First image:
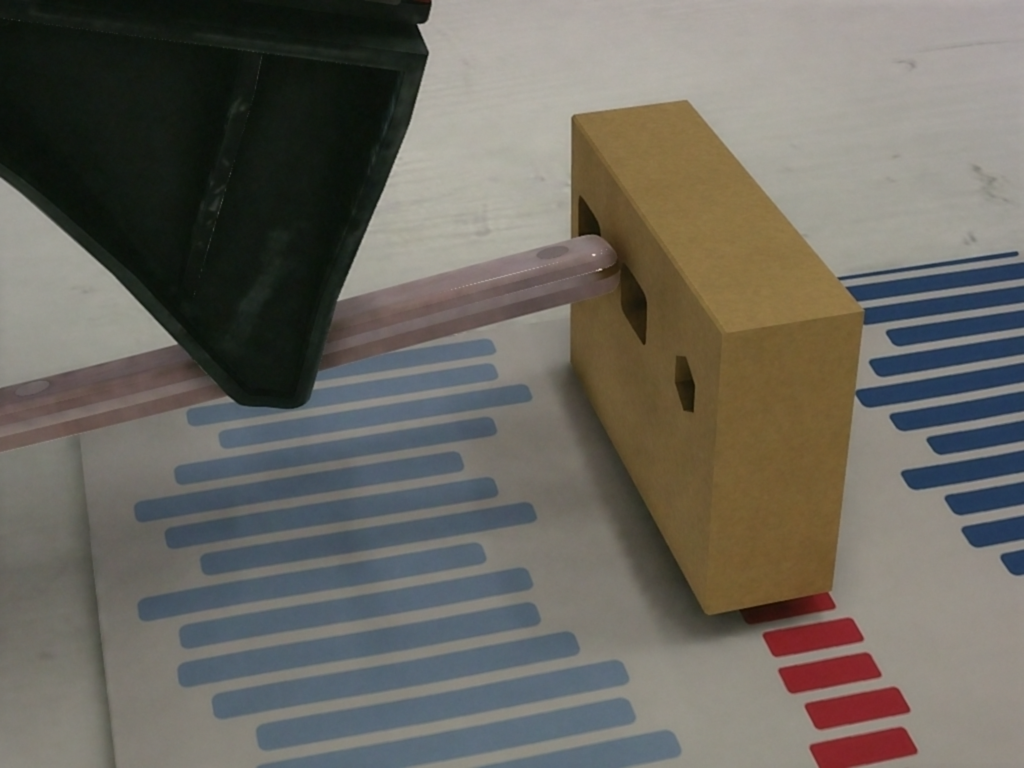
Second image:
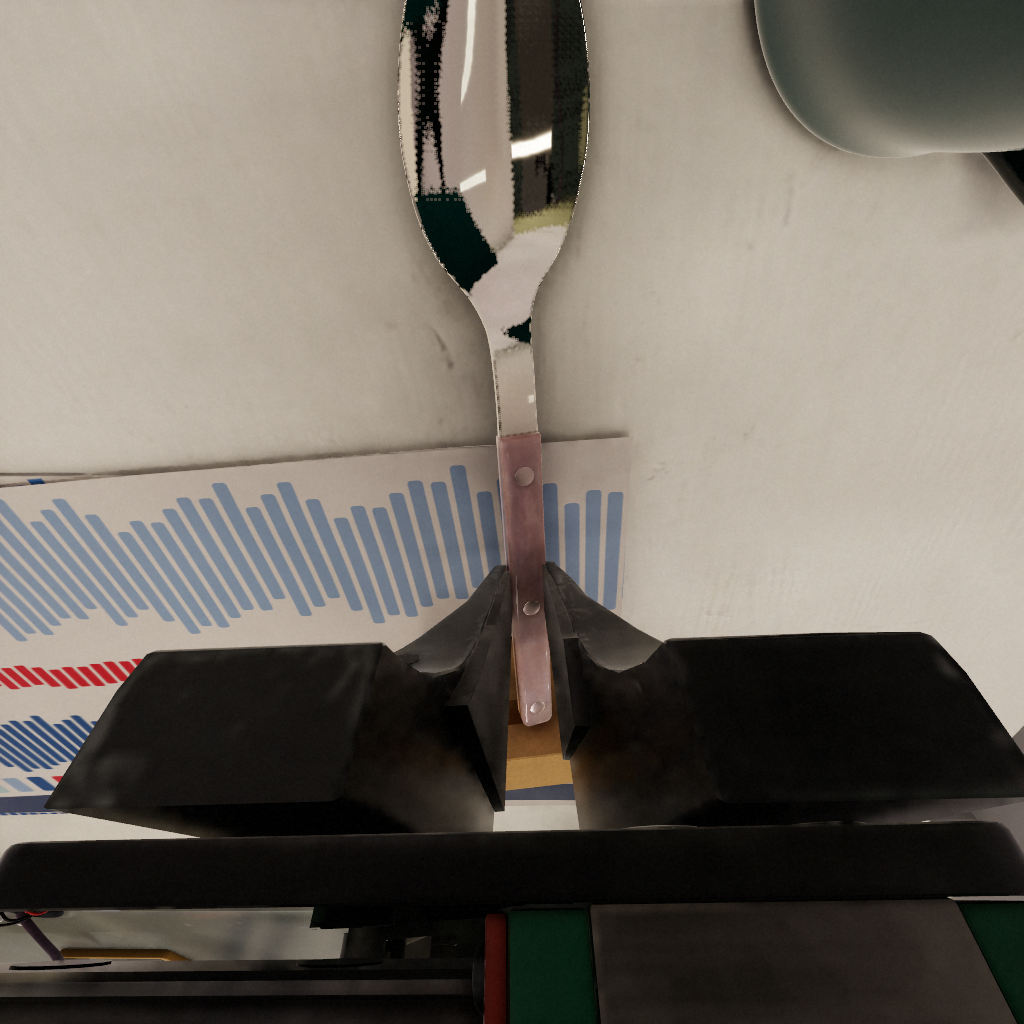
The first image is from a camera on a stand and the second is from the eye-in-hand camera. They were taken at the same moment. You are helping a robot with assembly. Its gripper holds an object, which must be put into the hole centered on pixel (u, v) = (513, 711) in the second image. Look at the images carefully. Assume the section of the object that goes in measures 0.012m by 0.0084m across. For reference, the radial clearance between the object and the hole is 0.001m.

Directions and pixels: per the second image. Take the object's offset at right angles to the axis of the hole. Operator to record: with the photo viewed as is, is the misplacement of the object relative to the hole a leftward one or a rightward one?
Rightward
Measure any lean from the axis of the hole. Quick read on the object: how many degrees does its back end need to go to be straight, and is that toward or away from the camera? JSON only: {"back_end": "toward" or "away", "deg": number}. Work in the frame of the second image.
{"back_end": "toward", "deg": 8}
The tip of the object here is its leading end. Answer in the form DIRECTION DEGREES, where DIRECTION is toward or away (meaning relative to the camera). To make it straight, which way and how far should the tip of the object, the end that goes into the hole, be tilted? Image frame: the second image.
away 8
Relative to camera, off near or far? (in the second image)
Near
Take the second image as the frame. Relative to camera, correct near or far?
Far
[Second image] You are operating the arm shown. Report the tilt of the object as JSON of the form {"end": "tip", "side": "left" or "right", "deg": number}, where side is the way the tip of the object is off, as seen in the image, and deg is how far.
{"end": "tip", "side": "left", "deg": 2}
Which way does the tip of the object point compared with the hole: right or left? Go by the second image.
Left
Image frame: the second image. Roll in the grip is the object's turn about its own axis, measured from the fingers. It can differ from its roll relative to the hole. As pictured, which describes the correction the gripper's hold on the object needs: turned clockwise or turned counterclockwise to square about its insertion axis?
It needs to be turned clockwise.
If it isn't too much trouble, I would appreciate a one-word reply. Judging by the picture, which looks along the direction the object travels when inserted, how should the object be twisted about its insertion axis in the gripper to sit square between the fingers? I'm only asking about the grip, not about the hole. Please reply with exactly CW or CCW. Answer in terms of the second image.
CW
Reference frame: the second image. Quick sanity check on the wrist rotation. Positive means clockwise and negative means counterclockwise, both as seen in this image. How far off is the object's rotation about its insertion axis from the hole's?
-13°
